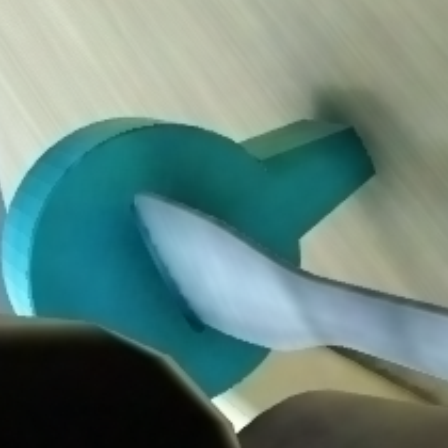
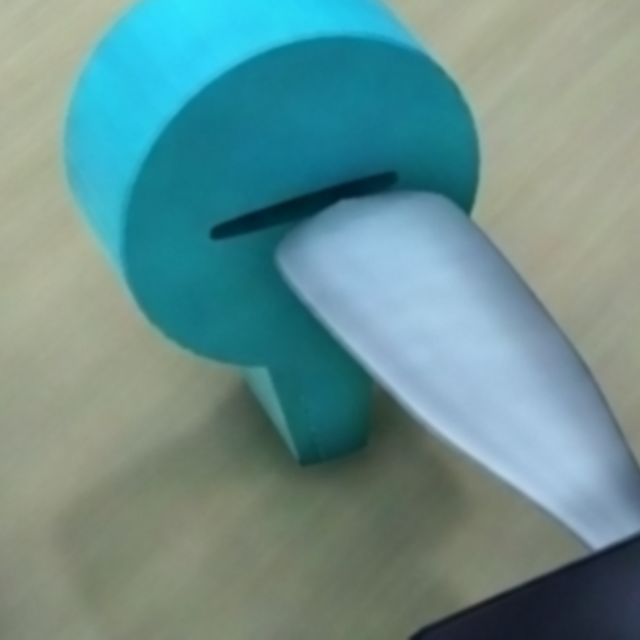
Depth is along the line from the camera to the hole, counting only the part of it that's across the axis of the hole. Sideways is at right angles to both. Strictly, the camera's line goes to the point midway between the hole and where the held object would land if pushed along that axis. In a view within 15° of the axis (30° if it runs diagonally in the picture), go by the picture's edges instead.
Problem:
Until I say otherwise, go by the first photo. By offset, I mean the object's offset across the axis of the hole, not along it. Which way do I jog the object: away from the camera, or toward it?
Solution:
away
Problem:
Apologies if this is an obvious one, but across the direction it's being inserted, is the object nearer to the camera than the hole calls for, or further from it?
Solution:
nearer
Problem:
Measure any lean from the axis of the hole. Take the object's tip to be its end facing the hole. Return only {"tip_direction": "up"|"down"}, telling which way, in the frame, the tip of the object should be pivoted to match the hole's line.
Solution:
{"tip_direction": "up"}
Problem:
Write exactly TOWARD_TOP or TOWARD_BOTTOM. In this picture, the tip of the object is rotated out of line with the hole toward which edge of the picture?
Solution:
TOWARD_BOTTOM
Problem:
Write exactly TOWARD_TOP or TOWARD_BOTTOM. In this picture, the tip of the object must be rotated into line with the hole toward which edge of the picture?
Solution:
TOWARD_TOP
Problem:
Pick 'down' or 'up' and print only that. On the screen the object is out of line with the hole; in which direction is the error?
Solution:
up
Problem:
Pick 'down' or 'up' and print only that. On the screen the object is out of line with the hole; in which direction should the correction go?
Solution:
down
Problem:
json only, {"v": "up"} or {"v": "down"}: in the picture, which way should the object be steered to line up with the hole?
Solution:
{"v": "down"}
